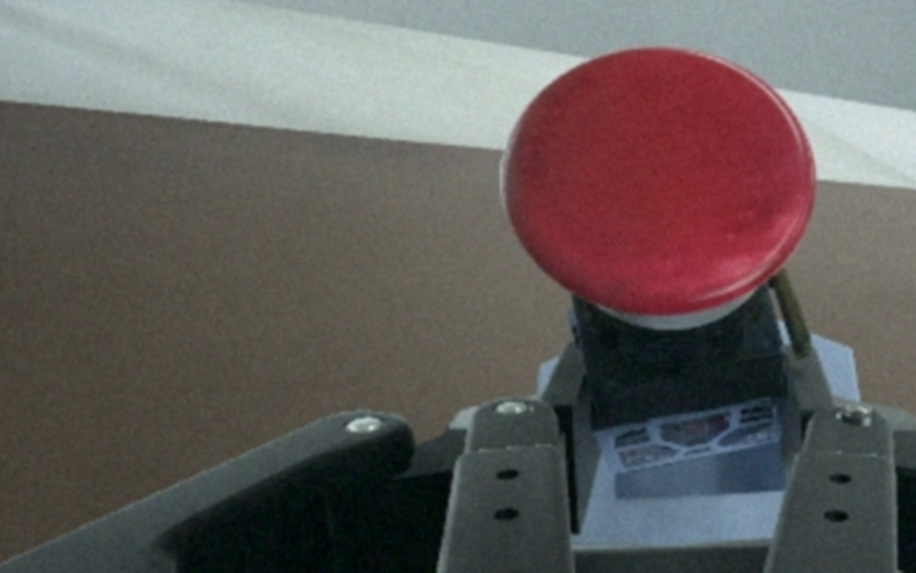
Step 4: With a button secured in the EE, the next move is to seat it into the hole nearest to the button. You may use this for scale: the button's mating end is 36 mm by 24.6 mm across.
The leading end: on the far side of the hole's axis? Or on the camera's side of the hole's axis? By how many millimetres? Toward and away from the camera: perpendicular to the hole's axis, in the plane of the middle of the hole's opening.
camera's side, 3.3 mm

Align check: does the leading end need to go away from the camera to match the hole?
yes

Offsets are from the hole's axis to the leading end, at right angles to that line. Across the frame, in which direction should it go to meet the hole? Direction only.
right

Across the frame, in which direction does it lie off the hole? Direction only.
left

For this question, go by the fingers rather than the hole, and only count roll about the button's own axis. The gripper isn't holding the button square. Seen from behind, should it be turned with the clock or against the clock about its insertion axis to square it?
It should be turned with the clock.

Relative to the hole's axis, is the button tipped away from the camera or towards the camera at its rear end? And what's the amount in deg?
towards, 10.1°

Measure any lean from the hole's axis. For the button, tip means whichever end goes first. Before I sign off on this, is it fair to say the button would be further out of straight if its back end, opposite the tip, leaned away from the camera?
No

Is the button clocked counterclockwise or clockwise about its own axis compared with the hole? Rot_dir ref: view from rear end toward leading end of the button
counterclockwise

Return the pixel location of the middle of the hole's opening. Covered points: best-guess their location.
(697, 433)

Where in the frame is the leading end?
(686, 409)

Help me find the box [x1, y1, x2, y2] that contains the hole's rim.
[599, 371, 800, 501]

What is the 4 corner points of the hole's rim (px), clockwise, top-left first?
(604, 381), (787, 371), (800, 490), (599, 501)

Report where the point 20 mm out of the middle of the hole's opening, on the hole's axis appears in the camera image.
(691, 381)

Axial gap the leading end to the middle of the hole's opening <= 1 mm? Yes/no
no

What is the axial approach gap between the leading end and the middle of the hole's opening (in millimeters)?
15.1 mm

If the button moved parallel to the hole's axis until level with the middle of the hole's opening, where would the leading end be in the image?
(691, 447)

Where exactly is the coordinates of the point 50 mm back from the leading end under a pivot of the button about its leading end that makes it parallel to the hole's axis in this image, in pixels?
(663, 234)
